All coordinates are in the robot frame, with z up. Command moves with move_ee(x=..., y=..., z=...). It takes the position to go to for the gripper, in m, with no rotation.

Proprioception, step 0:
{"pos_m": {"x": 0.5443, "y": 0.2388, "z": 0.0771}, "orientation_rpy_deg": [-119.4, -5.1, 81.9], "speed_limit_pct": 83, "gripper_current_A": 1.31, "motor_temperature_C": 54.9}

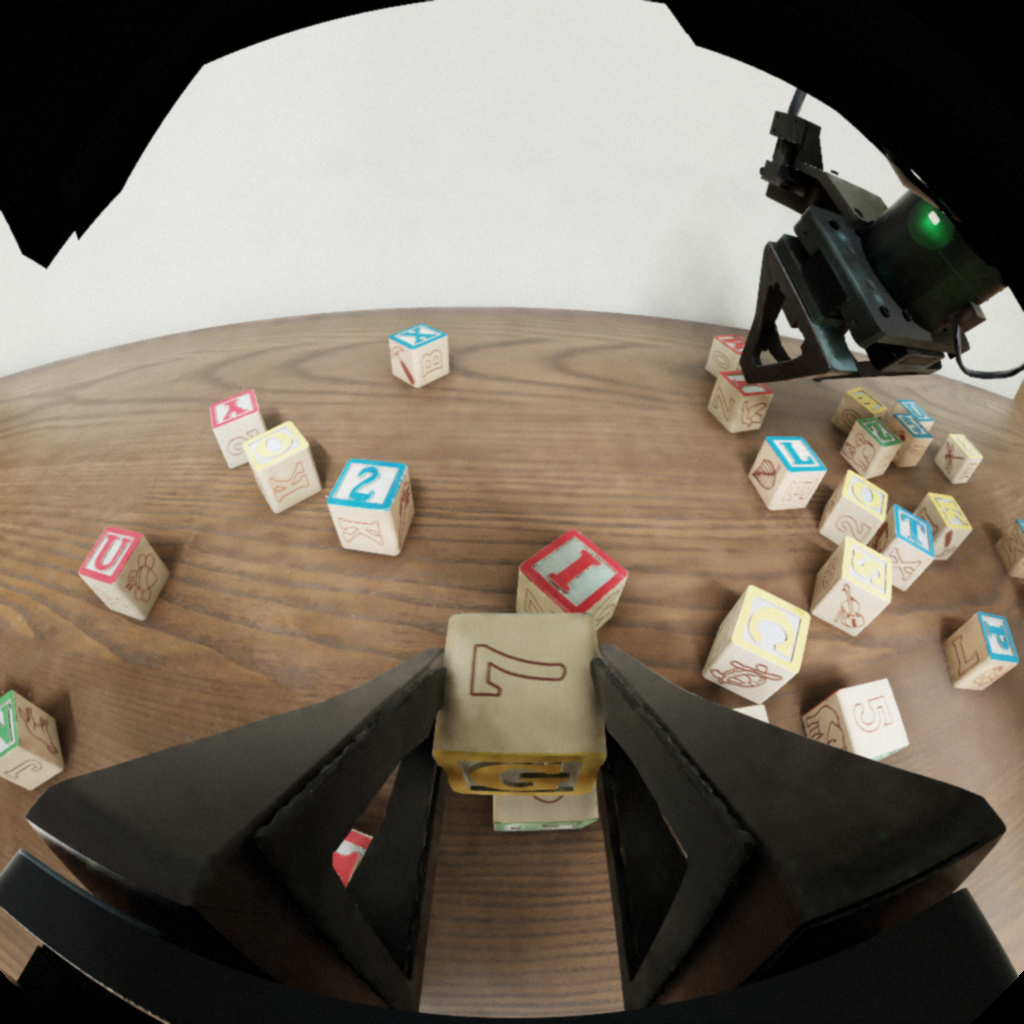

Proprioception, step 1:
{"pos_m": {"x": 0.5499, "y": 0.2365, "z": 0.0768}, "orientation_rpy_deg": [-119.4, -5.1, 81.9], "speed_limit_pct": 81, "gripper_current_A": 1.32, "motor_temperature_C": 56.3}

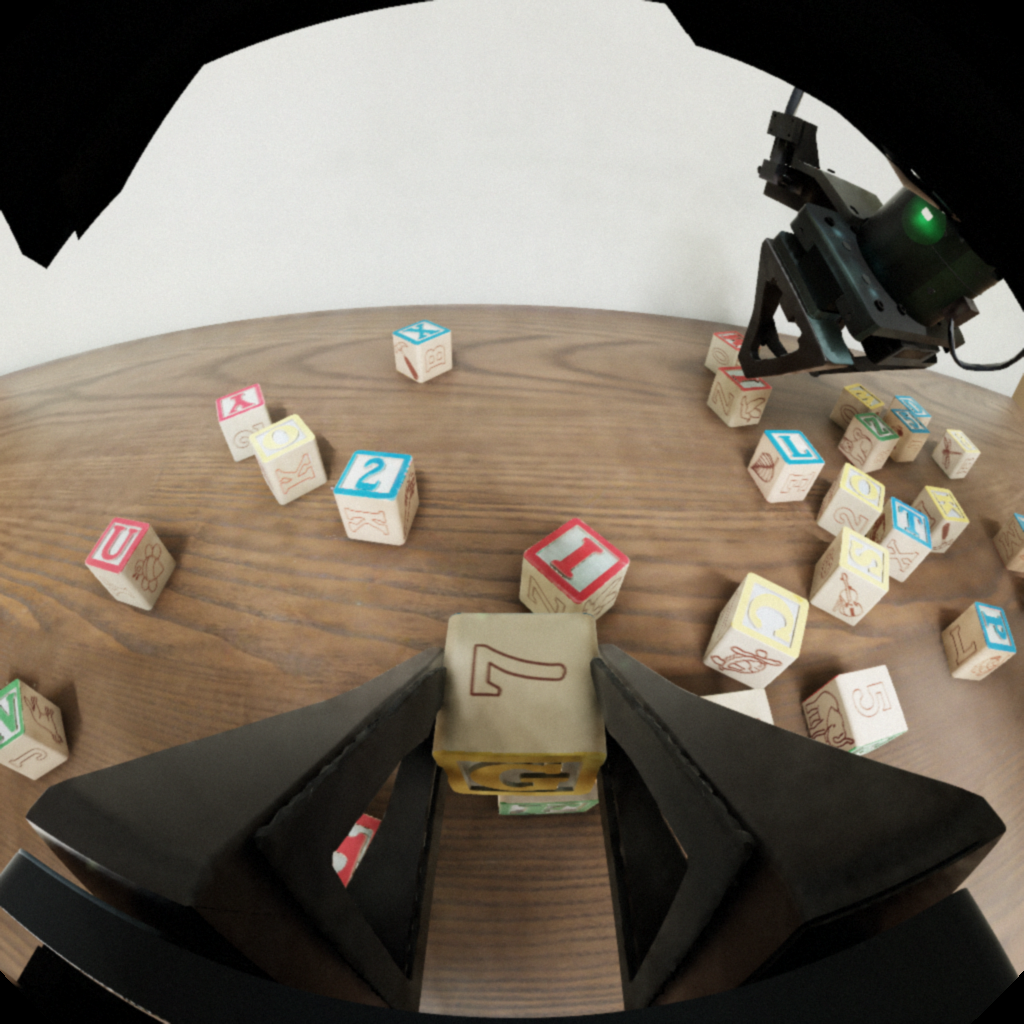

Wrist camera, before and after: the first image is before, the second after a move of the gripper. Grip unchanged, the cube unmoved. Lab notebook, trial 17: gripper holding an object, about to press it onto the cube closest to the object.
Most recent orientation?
[-119.4, -5.1, 81.9]

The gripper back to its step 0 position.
move_ee(x=0.5443, y=0.2388, z=0.0771)

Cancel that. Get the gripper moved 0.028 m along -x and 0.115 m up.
move_ee(x=0.5219, y=0.2365, z=0.1918)
